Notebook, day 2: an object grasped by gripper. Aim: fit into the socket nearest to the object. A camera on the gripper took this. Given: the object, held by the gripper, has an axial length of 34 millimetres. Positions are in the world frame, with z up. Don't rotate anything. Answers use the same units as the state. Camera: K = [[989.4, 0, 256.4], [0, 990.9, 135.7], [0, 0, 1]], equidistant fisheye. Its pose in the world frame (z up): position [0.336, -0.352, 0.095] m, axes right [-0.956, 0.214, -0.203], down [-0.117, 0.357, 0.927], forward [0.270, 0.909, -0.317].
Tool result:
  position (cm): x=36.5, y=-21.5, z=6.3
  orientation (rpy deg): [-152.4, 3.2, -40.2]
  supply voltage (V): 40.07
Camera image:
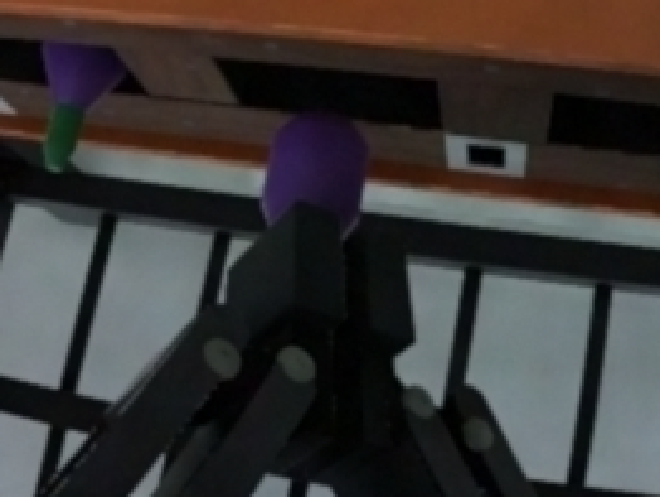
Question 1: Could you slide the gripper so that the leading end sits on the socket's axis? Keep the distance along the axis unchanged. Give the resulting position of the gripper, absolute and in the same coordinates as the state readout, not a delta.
x=36.6, y=-21.2, z=6.3
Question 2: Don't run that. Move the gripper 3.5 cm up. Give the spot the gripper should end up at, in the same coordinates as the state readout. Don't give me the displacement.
x=36.5, y=-21.5, z=9.8
